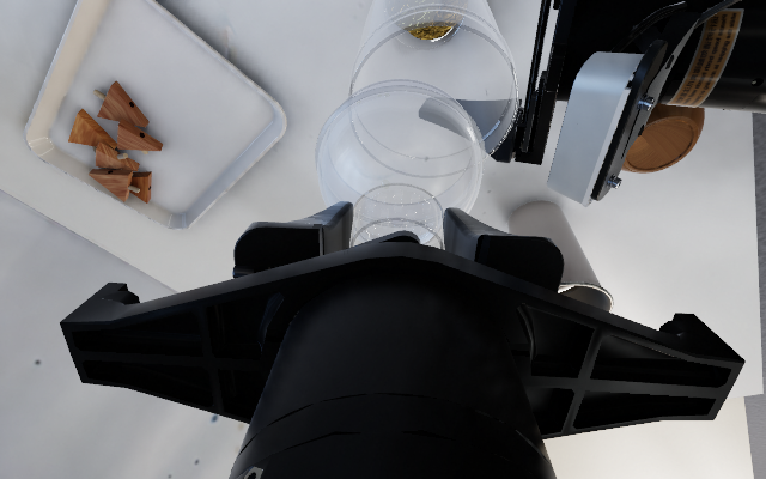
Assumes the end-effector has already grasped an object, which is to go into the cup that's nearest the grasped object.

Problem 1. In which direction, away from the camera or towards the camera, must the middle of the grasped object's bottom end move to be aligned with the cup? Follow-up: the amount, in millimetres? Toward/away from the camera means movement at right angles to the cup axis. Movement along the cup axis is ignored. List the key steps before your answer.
Leading end at (399, 149), cup at (431, 112)
Gap along the axis ≈ 2.4 mm
Pushed straight in, it lands at (399, 147)
Its miss has a component of 34.0 px away from the camera
Scale that way ≈ 1.67 px/mm
Offset = 34.0 / 1.67 = 20.4 mm
=> Towards, 20.4 mm
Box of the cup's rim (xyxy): [351, 26, 516, 175]
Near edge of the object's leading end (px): (396, 78)
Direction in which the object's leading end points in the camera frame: [0.05, -0.72, 0.69]
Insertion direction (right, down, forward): [0.05, -0.74, 0.67]
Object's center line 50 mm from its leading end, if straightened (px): (397, 214)
